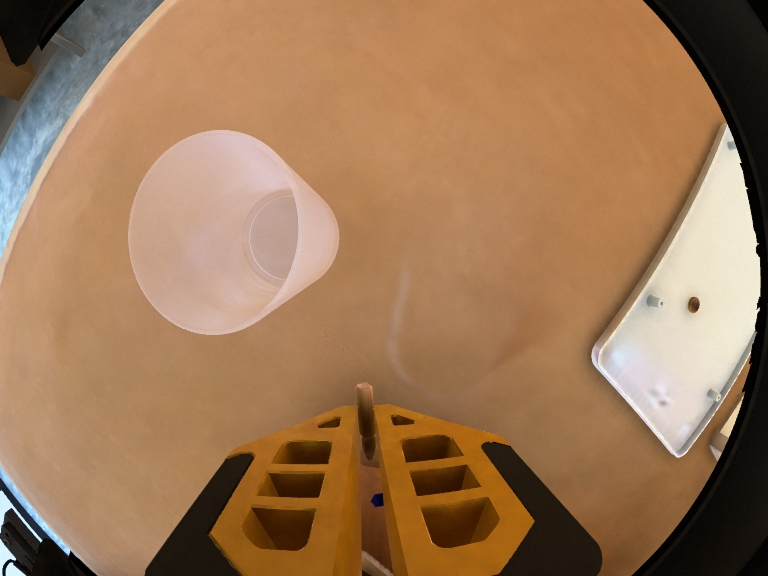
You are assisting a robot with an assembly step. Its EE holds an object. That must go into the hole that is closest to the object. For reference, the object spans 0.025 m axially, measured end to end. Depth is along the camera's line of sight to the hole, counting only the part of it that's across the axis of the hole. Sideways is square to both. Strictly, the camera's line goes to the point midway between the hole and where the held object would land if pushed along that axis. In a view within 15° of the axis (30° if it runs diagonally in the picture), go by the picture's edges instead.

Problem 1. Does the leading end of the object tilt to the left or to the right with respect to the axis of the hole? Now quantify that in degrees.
13 deg left

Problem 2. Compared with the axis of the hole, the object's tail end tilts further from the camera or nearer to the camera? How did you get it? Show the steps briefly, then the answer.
Leading end at x=370, y=458
20 mm back along its center line: x=364, y=401
If it were straight, that would be at x=351, y=415
The difference has a component of 10.0 px further from the camera
At about 2.72 px/mm, that's 10.0 / 2.72 = 3.7 mm
Its tail end leans asin(3.7 / 20) = 11° that way, so its leading end points nearer to the camera
Final answer: Further

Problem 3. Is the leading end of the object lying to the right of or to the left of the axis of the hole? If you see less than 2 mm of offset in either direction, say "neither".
Right

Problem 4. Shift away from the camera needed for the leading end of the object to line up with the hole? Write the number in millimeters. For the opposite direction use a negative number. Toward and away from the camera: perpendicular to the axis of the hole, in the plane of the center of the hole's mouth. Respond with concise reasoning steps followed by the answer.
Leading end at x=370, y=458, hole at x=379, y=500
Gap along the axis ≈ 20.7 mm
Pushed straight in, it lands at x=384, y=490
Its miss has a component of 6.3 px further from the camera
Scale that way ≈ 2.5 px/mm
Offset = 6.3 / 2.5 = 2.5 mm
Final answer: -2.5
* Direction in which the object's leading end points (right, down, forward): [0.05, 0.97, 0.24]
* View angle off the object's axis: 49 deg
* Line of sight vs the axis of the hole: 30 deg
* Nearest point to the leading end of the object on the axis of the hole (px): x=363, y=468
